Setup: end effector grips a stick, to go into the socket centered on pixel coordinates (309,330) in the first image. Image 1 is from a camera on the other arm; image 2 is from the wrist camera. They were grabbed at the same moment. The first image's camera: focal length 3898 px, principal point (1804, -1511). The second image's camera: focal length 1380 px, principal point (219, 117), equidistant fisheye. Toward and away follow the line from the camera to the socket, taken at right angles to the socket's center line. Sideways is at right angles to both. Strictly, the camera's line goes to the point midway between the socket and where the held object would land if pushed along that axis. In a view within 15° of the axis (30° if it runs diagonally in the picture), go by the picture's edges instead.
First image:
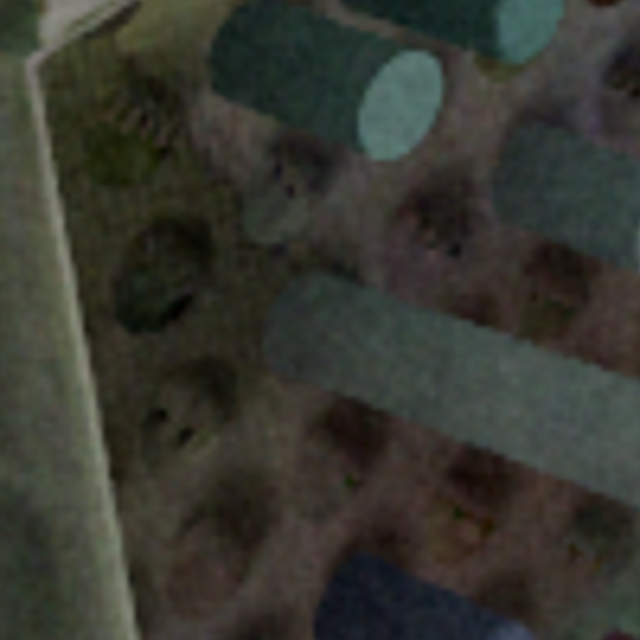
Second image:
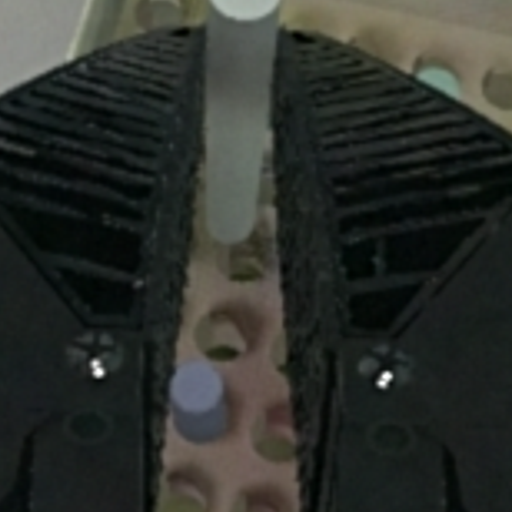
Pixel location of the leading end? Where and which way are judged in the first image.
(297, 319)
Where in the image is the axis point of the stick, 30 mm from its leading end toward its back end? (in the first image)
(555, 413)
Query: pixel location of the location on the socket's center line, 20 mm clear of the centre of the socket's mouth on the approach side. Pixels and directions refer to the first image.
(471, 398)
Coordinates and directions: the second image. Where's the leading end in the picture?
(229, 221)
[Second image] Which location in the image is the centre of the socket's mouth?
(241, 256)
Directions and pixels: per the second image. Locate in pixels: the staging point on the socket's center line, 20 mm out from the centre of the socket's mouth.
(242, 209)
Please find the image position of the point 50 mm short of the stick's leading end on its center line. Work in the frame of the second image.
(239, 72)
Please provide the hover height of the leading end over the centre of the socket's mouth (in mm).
3.1 mm
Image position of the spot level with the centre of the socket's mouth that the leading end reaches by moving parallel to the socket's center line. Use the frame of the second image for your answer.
(229, 229)
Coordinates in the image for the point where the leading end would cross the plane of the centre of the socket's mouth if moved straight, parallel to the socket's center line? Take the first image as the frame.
(272, 308)
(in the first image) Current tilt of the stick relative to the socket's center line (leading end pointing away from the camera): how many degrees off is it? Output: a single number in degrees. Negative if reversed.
-1
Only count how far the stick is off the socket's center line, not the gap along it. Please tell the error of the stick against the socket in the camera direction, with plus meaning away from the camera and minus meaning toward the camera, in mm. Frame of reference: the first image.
-5.2 mm
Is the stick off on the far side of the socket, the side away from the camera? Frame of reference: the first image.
No
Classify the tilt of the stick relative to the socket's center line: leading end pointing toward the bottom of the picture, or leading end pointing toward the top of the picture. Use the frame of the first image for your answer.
Down
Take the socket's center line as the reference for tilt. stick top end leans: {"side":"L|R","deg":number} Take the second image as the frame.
{"side":"R","deg":2}
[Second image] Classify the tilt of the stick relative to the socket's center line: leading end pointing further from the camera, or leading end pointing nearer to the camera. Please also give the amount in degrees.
0 degrees
